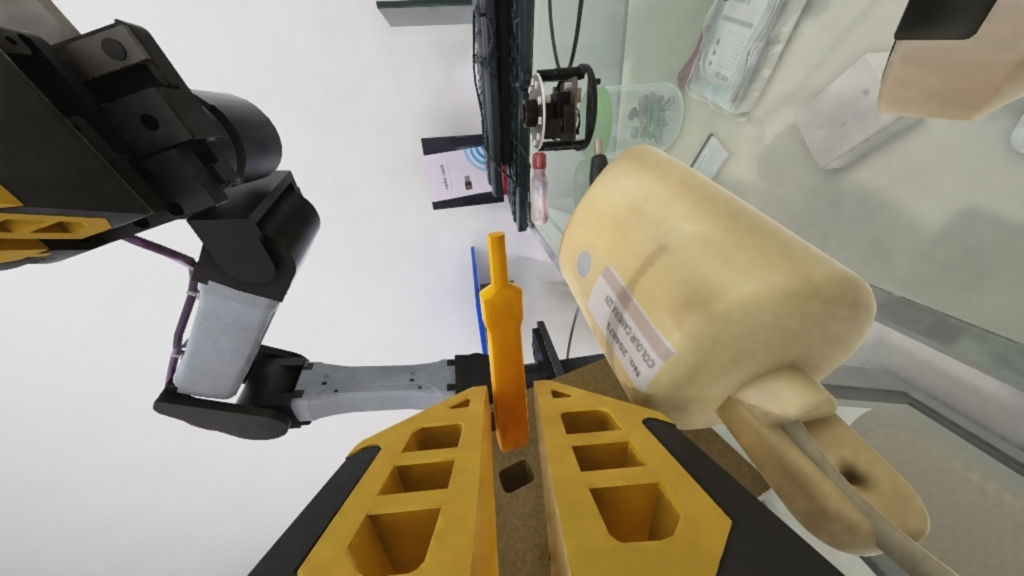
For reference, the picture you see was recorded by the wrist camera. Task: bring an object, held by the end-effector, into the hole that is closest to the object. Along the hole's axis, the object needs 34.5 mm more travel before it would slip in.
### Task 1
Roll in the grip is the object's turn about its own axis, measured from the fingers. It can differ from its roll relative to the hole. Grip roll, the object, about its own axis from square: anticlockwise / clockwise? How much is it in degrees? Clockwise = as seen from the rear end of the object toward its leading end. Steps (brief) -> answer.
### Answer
Across its leading end, its midline runs from [499, 446] to [527, 437]
Square in the fingers, that would run from [498, 443] to [528, 440]
So it's rolled about 14° anticlockwise
Answer: Anticlockwise, 14°
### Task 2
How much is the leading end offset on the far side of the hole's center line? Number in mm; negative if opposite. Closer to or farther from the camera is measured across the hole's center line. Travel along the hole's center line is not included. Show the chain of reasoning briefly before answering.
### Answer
Leading end at [513, 441], hole at [516, 475]
Gap along the axis ≈ 34.5 mm
Pushed straight in, it lands at [517, 493]
Its miss has a component of 17.8 px nearer to the camera
Scale that way ≈ 2.79 px/mm
Offset = 17.8 / 2.79 = 6.4 mm
Answer: -6.4
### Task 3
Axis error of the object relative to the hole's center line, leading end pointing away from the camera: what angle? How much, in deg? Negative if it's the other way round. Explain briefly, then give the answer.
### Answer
If it were straight, the object would be seen about 31° from end-on
It's seen about 34° from end-on
Its rear end leans 34 - 31 = 3° further from the camera, so its leading end points nearer to the camera
Answer: -3
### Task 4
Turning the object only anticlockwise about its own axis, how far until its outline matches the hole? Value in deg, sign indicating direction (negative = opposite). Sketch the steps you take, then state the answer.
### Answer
Across its leading end, its midline runs from [499, 446] to [527, 437]
Matched to the hole, that would run from [499, 447] to [526, 435]
So it's rolled about 7° clockwise
Answer: 7
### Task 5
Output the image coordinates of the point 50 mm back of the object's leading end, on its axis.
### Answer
[501, 310]
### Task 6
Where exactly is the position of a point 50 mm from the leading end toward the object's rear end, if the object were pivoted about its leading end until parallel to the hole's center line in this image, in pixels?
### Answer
[502, 317]
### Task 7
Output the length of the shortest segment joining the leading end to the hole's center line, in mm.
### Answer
6.4 mm
